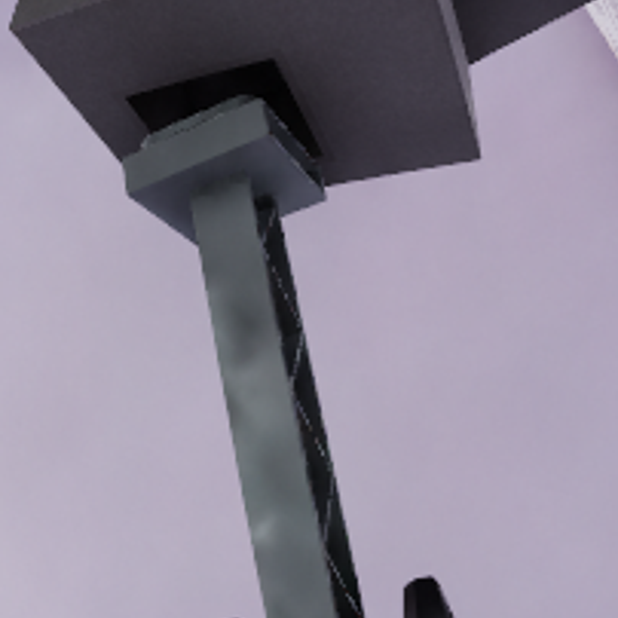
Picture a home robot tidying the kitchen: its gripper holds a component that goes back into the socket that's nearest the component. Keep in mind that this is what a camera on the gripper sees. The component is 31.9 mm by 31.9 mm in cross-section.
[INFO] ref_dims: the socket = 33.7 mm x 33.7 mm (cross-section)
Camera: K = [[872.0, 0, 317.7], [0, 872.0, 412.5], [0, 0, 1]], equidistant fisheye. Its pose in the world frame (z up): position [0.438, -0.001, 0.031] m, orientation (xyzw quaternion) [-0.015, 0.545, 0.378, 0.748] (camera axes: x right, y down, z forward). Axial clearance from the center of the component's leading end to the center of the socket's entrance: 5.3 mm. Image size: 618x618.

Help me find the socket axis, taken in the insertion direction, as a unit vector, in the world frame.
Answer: [0.84, -0.50, -0.21]

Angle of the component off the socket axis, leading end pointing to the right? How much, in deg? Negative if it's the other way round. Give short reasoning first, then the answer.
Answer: Leading end at (221, 143)
50 mm back along its center line: (261, 356)
If it were straight, that would be at (207, 350)
The difference has a component of 55.5 px to the right
At about 5.25 px/mm, that's 55.5 / 5.25 = 10.6 mm
Its rear end leans asin(10.6 / 50) = 12° that way, so its leading end points to the left
So: -12

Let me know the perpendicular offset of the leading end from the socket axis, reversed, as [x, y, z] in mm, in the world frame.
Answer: [0.4, 0.9, -0.5]

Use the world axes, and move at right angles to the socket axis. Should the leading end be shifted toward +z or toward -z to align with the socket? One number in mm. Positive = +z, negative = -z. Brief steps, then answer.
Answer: Move to the right ≈ 1.1 mm, along [0.19, 0.64, -0.75]
Move further from the camera ≈ 0.4 mm, along [0.51, 0.59, 0.63]
z: 1.1 × -0.75 + 0.4 × 0.63 = -0.6 mm
So: -0.6

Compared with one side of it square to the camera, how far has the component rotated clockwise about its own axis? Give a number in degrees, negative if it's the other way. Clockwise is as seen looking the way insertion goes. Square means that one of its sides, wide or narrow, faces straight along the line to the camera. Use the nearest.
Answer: -21

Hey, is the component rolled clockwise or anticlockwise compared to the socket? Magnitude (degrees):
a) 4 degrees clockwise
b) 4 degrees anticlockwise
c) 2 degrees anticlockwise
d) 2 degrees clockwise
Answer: b

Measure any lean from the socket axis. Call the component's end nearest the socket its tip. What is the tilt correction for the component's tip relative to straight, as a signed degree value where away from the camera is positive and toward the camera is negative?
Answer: +4°

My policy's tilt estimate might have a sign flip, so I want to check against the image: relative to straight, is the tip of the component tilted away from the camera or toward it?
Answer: The tip is tilted toward the camera.
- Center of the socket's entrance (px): (227, 126)
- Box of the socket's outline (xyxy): [124, 58, 324, 184]
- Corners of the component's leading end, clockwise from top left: (135, 140), (250, 89), (301, 148), (196, 190)
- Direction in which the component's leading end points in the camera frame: [-0.20, -0.94, 0.27]
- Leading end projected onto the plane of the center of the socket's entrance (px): (222, 125)
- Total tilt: 13 degrees
